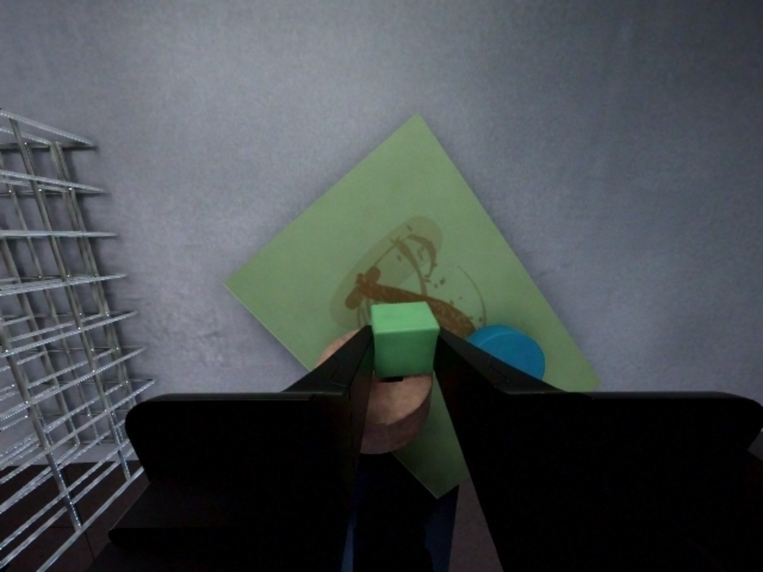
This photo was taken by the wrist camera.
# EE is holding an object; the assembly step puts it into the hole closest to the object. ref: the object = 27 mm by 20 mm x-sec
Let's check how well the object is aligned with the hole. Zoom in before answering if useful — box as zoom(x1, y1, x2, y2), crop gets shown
zoom(300, 260, 510, 470)
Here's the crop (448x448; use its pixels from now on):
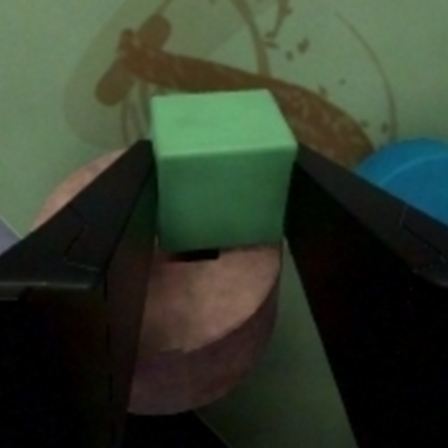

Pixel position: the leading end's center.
[213, 213]

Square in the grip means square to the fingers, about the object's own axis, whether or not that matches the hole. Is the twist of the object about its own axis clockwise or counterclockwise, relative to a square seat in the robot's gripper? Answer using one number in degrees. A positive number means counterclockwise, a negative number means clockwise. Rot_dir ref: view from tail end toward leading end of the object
6

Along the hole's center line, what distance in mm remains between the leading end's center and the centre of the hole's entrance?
1.7 mm

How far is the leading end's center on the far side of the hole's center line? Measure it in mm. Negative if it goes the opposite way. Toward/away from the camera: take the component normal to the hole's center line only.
0.7

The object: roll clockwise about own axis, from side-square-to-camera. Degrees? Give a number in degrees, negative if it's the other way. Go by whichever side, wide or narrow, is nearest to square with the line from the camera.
-13

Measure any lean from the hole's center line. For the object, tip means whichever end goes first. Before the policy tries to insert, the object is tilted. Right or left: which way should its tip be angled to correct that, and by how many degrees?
Right, 3 degrees

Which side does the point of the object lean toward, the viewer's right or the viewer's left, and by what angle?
The viewer's left, 3°

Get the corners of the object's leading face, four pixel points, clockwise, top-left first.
[151, 187], [259, 178], [284, 244], [158, 256]

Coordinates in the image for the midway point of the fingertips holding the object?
[206, 161]

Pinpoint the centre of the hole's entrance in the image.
[154, 225]

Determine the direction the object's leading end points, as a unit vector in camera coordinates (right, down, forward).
[0.00, 0.88, 0.48]

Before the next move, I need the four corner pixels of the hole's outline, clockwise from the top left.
[98, 195], [210, 187], [220, 259], [89, 268]

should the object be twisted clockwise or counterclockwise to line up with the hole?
clockwise

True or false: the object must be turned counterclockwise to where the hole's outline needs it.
False

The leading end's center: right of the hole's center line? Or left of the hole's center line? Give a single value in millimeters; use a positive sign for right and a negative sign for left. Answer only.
13.5

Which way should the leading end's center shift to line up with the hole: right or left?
Left

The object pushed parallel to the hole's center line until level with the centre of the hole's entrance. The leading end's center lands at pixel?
[213, 219]

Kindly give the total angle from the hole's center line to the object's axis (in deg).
3°

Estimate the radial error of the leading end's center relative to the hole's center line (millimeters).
13.6 mm
